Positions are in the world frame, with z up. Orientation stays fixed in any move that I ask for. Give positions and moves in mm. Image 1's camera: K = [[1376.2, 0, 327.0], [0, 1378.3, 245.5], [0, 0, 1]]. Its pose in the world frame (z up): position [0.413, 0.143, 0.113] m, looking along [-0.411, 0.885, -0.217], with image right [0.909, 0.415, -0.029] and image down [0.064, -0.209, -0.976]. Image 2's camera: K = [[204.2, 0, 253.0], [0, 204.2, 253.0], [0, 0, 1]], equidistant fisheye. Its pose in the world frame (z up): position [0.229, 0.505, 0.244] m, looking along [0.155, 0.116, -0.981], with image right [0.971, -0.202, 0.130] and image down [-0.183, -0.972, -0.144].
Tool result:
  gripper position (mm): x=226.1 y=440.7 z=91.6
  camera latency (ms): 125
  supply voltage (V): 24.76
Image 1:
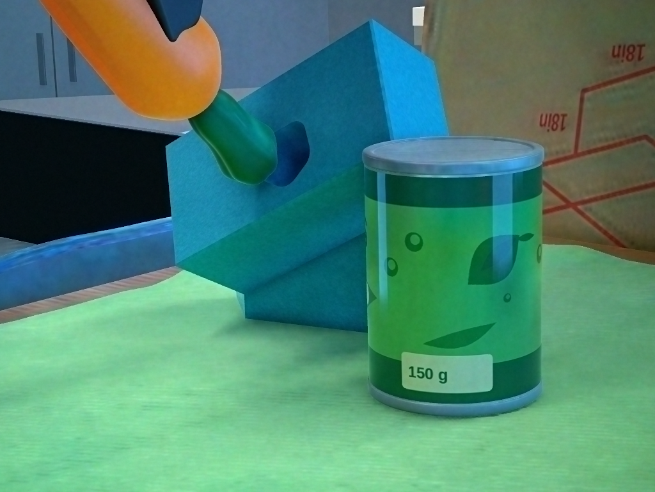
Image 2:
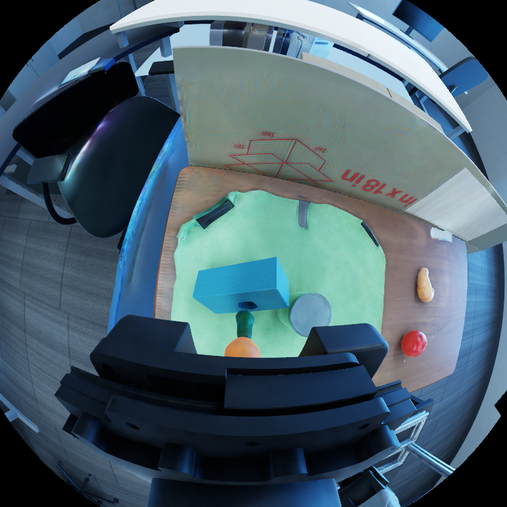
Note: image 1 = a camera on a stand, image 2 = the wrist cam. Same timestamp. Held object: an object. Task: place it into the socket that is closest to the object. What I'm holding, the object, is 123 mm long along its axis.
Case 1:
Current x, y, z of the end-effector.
x=226.1 y=440.7 z=91.6

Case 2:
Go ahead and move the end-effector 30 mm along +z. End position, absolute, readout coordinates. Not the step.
x=226.1 y=440.7 z=121.6
